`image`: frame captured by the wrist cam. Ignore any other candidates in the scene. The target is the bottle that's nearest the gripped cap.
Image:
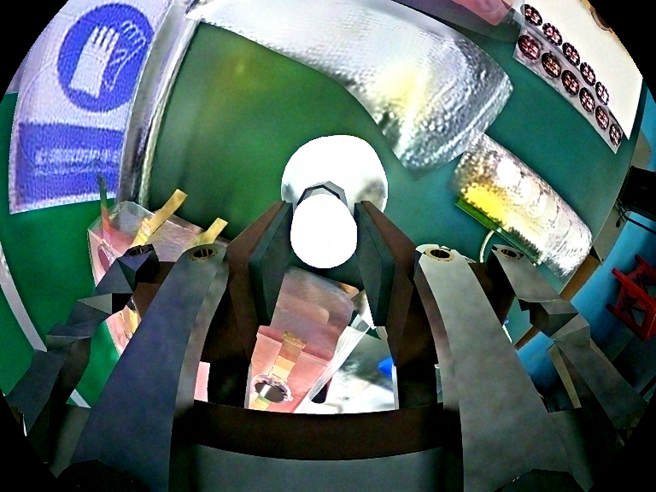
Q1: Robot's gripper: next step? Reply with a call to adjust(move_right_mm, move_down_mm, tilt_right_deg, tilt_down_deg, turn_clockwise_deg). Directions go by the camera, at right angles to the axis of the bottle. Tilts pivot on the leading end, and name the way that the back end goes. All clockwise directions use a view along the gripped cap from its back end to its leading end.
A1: adjust(-2.5, -6.1, -14, 0, 0)
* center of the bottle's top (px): [319, 208]
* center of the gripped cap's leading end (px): [322, 223]
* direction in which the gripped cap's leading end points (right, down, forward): [-0.02, -0.39, 0.92]
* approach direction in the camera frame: [0.22, -0.37, 0.90]
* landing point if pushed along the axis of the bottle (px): [324, 220]
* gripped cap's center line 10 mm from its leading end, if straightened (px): [316, 230]
